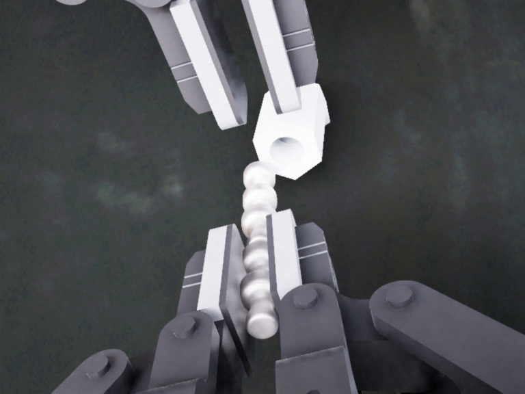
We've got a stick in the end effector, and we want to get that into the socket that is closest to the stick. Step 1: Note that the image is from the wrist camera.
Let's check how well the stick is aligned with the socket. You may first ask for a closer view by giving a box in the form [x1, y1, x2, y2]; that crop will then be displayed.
[160, 120, 350, 310]
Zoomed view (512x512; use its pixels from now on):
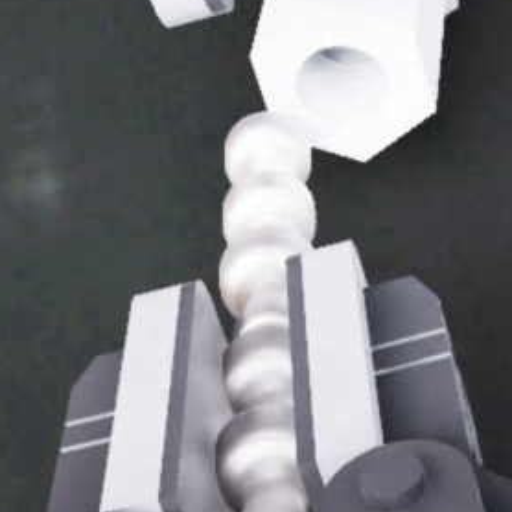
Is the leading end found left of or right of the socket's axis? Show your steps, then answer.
Leading end at [267, 149], socket at [342, 86]
Gap along the axis ≈ 2.8 mm
Pushed straight in, it lands at [270, 136]
Its miss has a component of 61.0 px left
Scale that way ≈ 7.92 px/mm
Offset = 61.0 / 7.92 = 7.7 mm
Final answer: left
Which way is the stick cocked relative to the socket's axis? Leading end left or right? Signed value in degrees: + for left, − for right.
6
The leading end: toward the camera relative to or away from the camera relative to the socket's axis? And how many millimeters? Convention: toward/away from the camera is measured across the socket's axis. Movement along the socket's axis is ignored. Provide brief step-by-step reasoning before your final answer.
Leading end at [267, 149], socket at [342, 86]
Gap along the axis ≈ 2.8 mm
Pushed straight in, it lands at [270, 136]
Its miss has a component of 63.1 px away from the camera
Scale that way ≈ 6.47 px/mm
Offset = 63.1 / 6.47 = 9.8 mm
Final answer: away, 9.8 mm
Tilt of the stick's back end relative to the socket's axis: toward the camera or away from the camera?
toward
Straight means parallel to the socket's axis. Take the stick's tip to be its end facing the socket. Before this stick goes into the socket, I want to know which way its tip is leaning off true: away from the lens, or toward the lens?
Away from the lens
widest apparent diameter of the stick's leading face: 86 px
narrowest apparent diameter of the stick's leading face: 77 px
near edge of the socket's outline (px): [351, 46]
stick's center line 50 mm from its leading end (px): [271, 371]
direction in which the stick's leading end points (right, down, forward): [-0.01, -0.48, 0.88]
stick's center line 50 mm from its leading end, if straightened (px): [204, 431]
